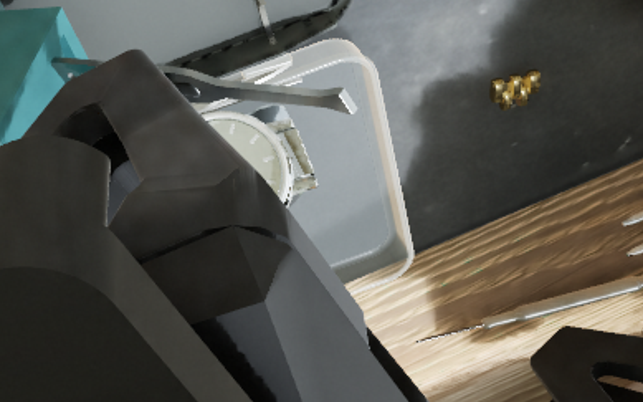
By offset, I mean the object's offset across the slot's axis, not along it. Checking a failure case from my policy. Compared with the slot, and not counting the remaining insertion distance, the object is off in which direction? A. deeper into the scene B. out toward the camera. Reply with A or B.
B

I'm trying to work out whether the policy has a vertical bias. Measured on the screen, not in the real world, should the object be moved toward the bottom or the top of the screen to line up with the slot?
Top

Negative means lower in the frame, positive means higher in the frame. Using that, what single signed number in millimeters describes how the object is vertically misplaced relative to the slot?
-2.8 mm

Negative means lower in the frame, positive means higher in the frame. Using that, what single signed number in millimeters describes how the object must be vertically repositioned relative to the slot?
+2.8 mm

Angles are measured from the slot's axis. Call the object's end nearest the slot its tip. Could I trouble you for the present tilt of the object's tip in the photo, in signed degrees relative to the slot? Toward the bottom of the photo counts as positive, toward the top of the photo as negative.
-4°

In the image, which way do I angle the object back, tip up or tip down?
Tip down

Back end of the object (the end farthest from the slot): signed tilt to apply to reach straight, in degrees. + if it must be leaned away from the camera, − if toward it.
24°

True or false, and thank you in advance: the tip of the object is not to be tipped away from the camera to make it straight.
True

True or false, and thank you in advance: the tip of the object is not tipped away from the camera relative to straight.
False
